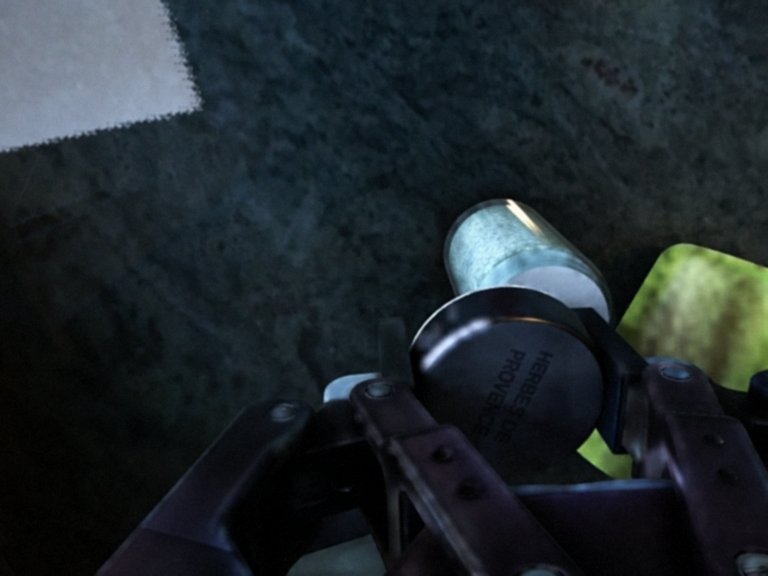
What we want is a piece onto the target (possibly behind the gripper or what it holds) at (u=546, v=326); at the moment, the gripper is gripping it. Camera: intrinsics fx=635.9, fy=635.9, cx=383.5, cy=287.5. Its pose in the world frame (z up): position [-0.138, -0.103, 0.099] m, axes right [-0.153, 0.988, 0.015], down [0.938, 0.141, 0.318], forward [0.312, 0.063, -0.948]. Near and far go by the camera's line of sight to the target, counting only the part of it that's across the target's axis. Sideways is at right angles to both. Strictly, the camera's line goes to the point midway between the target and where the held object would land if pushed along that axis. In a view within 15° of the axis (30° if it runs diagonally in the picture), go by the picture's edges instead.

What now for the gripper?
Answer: Tilt the piece's tail end 3 deg right and 6 deg toward the camera, pivoting on its leading end. Shift the piece 16.5 mm right and 11.7 mm away from the camera. Then push it straight on.
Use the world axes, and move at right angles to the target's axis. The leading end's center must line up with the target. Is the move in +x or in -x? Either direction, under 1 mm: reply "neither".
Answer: -x
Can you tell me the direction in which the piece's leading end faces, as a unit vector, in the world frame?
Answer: [-0.12, -0.03, -0.99]
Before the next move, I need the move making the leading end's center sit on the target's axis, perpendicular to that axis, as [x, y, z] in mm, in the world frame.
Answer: [-1.3, 20.2, 0.0]
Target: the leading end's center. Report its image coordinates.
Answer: x=497, y=368
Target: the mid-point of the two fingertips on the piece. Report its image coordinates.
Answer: x=484, y=344
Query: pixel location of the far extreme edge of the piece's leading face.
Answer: x=536, y=432
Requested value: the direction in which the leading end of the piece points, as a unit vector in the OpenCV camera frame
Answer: [-0.02, -0.43, 0.90]
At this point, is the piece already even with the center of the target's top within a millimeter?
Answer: No
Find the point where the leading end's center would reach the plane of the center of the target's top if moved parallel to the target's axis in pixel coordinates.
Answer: x=477, y=320
